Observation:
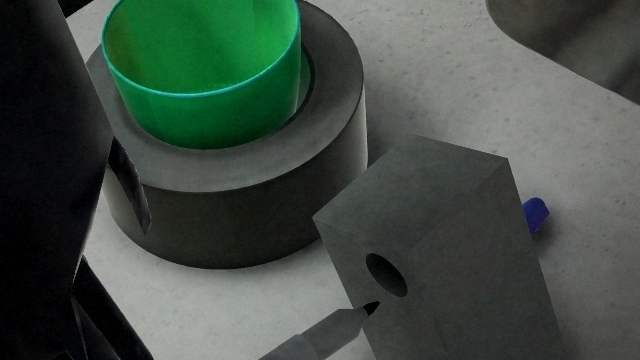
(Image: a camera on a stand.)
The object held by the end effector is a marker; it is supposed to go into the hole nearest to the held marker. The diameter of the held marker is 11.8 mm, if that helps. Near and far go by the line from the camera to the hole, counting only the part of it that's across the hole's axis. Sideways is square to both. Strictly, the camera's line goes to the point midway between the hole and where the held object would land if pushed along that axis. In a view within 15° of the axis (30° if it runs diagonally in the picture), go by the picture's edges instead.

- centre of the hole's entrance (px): (386, 275)
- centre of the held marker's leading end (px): (379, 301)
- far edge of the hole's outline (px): (378, 283)
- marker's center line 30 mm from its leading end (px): (305, 351)
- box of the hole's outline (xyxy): [365, 253, 407, 296]
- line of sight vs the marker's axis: 61 deg
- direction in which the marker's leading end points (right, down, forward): [0.75, -0.43, 0.50]
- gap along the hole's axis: 0.44 cm
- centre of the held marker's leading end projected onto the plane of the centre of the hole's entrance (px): (388, 292)
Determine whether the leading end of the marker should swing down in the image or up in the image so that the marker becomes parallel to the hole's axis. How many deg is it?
up, 9 deg
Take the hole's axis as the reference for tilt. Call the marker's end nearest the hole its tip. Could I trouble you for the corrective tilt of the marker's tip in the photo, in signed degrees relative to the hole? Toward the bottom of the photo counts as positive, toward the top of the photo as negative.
-9°
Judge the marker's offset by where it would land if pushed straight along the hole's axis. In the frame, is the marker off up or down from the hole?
down
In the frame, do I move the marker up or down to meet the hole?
up
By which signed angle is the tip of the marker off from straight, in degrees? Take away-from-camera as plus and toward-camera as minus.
+6°
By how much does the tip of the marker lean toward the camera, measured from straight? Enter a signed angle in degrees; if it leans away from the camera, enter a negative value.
-6°
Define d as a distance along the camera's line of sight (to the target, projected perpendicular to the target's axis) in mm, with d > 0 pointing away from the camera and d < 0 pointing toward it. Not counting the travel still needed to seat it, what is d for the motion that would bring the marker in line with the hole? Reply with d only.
-7.9
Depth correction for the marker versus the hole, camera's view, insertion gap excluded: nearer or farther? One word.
nearer
